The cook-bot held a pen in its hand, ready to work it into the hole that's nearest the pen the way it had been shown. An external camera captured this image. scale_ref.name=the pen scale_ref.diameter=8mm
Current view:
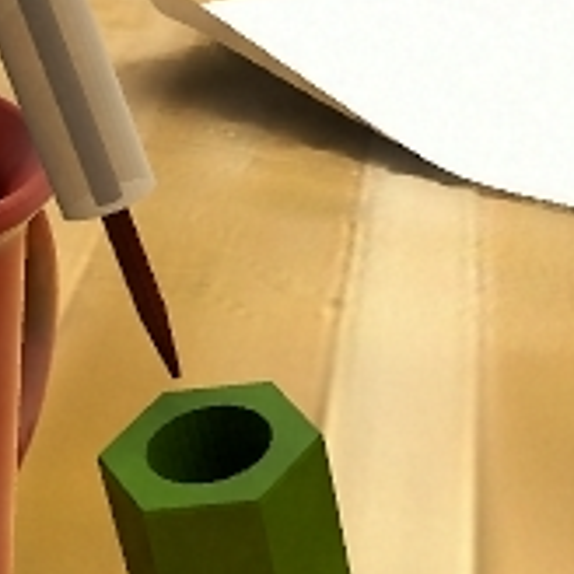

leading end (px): [176, 376]
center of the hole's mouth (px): [208, 444]
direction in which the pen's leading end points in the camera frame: [0.32, 0.86, 0.39]
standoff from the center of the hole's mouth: 3.0 mm
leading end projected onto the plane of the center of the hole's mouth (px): [183, 406]
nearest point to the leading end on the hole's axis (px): [202, 414]
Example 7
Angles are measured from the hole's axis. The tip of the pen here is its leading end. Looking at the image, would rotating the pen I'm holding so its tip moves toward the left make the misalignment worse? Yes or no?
No
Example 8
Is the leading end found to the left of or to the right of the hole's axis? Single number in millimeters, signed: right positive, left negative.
-1.3
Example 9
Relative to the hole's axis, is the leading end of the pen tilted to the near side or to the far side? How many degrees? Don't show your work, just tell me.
near side, 15 degrees
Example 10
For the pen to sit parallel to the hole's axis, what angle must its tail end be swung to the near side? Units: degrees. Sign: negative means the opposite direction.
15
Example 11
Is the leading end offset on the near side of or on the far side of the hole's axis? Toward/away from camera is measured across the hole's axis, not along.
far side
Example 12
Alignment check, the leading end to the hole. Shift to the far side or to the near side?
near side
